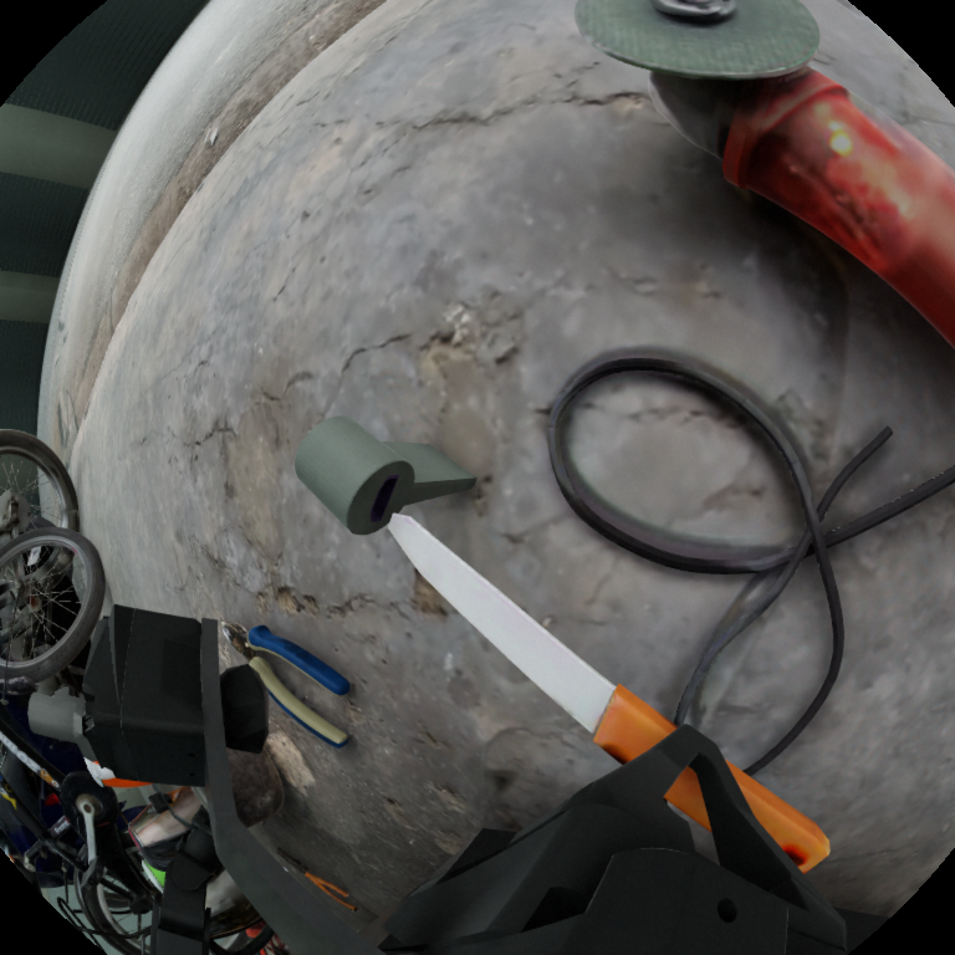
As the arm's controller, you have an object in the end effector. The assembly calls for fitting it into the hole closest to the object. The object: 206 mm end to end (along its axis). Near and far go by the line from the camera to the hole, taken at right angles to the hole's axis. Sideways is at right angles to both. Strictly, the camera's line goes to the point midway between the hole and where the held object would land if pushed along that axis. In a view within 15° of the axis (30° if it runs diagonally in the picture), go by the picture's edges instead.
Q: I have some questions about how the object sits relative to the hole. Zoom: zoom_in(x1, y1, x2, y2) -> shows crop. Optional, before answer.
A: zoom_in(340, 430, 510, 600)
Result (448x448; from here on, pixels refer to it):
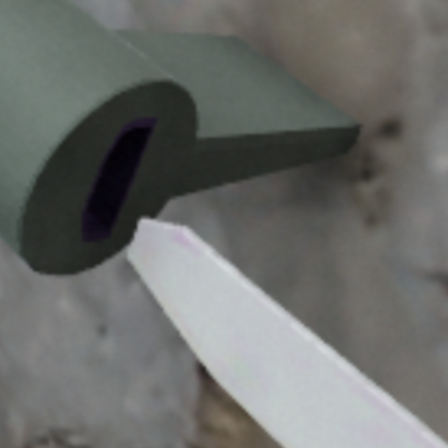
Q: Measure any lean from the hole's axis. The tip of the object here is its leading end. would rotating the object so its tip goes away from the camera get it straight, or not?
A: no
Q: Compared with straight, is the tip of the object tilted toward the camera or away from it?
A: The tip is tilted 6° away from the camera.
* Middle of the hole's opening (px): [113, 182]
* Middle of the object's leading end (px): [135, 235]
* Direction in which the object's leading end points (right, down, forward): [-0.70, -0.53, 0.48]
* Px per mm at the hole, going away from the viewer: 3.4
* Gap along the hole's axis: 8.7 mm
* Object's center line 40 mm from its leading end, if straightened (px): [339, 408]
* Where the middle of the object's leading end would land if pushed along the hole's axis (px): [97, 202]
